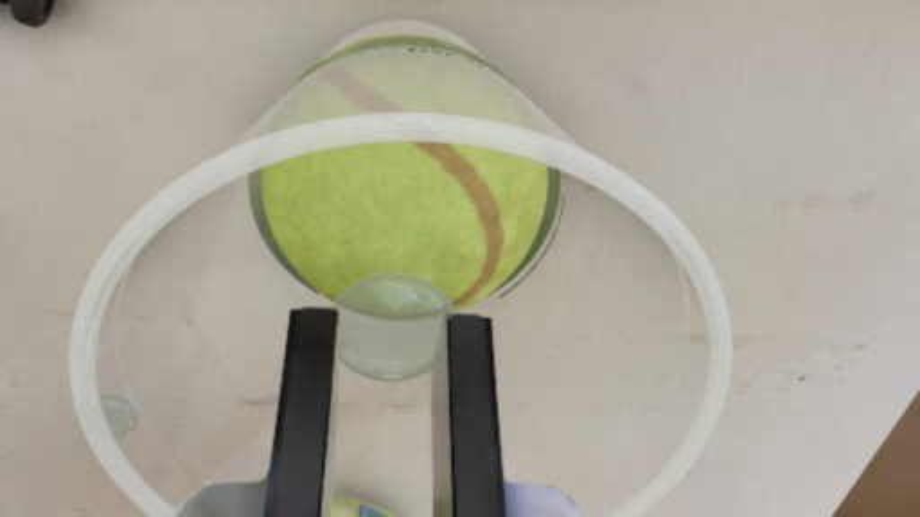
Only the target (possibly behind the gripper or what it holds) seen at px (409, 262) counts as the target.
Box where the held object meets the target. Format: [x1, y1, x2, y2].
[240, 130, 560, 450]
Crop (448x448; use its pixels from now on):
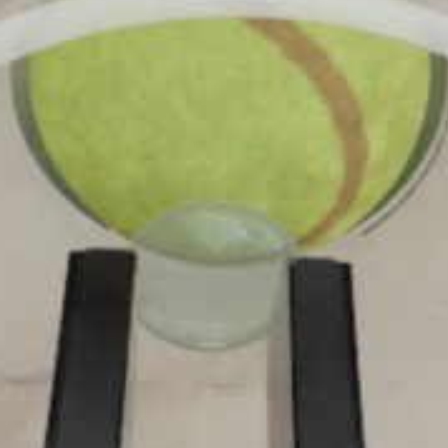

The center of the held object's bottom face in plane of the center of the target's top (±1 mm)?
No
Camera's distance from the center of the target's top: 13.7 cm
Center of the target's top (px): [236, 185]
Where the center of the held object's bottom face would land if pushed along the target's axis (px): [213, 157]
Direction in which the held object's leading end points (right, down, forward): [-0.08, -0.57, 0.82]
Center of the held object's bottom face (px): [213, 262]

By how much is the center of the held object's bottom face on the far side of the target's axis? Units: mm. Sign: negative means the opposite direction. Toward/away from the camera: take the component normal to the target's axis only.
-5

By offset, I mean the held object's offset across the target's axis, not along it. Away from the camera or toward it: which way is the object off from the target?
toward
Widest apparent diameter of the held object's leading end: 171 px
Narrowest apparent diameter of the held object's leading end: 131 px
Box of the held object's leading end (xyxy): [126, 193, 297, 325]
